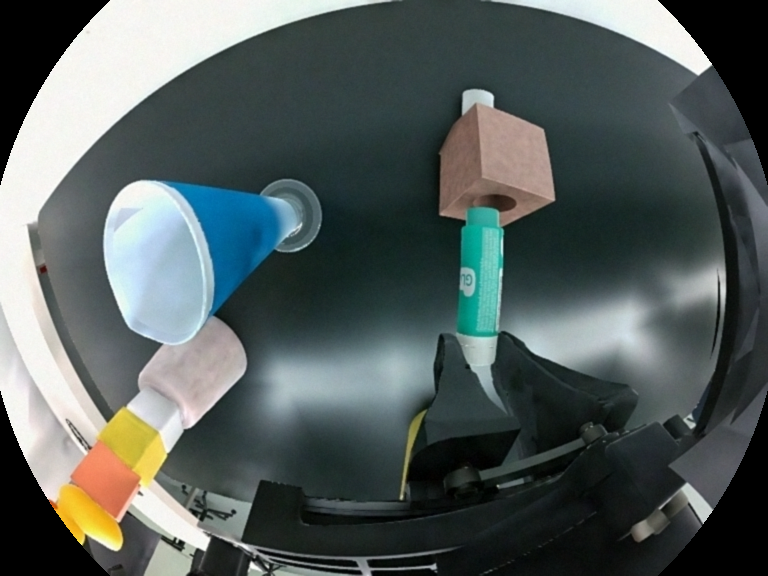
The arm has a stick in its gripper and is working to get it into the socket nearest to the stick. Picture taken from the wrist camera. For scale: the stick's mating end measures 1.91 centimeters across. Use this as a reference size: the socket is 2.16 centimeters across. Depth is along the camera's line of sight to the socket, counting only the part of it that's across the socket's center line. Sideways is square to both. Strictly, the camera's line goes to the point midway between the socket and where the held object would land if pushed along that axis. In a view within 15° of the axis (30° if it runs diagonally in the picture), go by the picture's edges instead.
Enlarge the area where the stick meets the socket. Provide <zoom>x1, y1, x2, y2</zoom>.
<zoom>340, 150, 580, 390</zoom>
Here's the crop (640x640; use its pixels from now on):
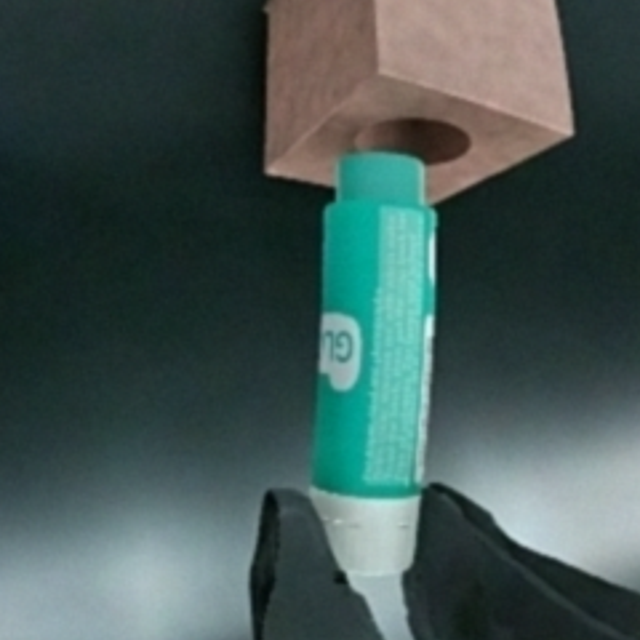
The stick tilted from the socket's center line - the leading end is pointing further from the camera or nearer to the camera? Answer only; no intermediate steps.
nearer
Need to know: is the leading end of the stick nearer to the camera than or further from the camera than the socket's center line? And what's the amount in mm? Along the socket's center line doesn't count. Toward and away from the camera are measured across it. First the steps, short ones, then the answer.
Leading end at (380, 164), socket at (413, 143)
Gap along the axis ≈ 6.4 mm
Pushed straight in, it lands at (379, 130)
Its miss has a component of 12.4 px nearer to the camera
Scale that way ≈ 2.3 px/mm
Offset = 12.4 / 2.3 = 5.4 mm
Answer: nearer, 5.4 mm
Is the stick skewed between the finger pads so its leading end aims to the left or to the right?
right
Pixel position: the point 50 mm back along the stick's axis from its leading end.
(368, 456)
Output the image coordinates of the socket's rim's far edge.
(412, 166)
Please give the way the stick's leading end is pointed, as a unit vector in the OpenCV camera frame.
[0.05, -1.00, -0.04]
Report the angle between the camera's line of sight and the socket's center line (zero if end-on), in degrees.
66°
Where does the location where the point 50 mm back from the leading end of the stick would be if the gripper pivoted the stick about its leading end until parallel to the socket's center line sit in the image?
(369, 459)
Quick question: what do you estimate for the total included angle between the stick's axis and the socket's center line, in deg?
8°
